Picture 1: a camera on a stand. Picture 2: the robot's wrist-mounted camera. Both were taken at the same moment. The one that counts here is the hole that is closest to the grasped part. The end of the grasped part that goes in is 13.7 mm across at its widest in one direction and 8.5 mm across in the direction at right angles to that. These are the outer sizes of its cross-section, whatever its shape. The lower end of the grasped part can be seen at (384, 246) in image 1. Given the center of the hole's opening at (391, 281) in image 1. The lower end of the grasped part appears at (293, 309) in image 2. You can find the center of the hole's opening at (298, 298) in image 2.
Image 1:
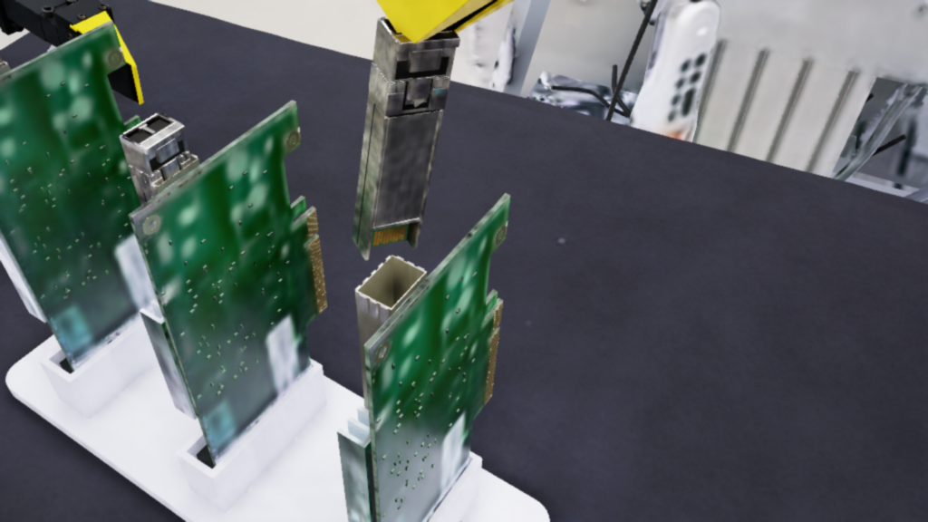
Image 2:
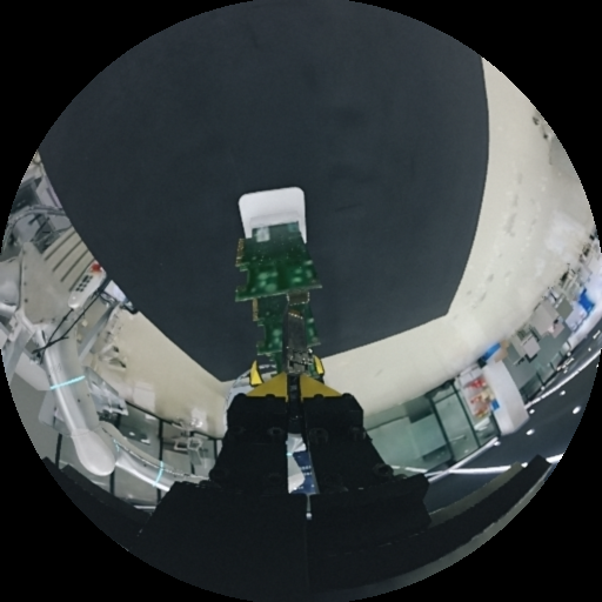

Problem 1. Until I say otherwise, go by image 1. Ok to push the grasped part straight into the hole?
Not yet. Swing the grasped part's tail end 8° to the left and 2° toward the viewer, pivoting on its leading end. Roll it 30° anticlockwise, as seen from its tail end. Shift the grasped part 1 mm to the right and 7 mm toward the viewer. Then slide it straight in.
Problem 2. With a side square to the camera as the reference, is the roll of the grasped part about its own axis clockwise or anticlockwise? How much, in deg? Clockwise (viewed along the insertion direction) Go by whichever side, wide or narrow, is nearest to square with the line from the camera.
anticlockwise, 30°
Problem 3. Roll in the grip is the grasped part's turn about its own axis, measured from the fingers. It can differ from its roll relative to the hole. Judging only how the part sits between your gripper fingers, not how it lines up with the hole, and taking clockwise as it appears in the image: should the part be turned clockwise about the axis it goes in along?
No
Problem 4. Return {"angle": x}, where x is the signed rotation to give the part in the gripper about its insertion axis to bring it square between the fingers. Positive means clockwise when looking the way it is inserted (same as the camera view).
{"angle": -23}
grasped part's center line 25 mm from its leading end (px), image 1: (397, 160)
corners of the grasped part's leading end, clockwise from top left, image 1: (350, 240), (402, 229), (417, 252), (364, 263)
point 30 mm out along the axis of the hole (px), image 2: (306, 331)
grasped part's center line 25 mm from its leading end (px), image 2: (294, 335)
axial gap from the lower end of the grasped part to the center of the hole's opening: 5 mm
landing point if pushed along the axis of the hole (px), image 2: (292, 304)
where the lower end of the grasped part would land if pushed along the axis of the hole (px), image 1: (384, 260)
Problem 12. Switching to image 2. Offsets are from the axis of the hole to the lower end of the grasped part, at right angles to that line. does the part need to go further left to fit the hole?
no
